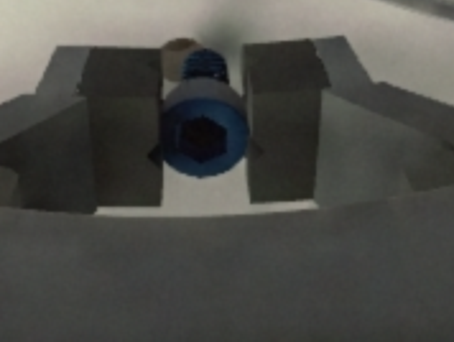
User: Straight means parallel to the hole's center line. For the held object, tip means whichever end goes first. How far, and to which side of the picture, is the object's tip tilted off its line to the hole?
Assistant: 6° to the right
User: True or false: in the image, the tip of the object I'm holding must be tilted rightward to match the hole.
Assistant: False
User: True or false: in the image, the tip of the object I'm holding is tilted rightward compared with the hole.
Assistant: True
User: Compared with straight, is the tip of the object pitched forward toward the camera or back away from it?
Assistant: The tip is pitched back away from the camera.
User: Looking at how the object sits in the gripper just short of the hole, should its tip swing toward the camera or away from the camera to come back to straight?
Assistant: Its tip should swing 7° toward the camera.
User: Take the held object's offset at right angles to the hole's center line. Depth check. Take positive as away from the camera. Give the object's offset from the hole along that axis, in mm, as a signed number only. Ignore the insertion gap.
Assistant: +0.8
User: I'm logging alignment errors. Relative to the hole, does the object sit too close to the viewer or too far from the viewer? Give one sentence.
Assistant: It sits too far from the viewer.
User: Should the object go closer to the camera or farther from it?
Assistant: Closer
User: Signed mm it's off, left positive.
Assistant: -3.6 mm
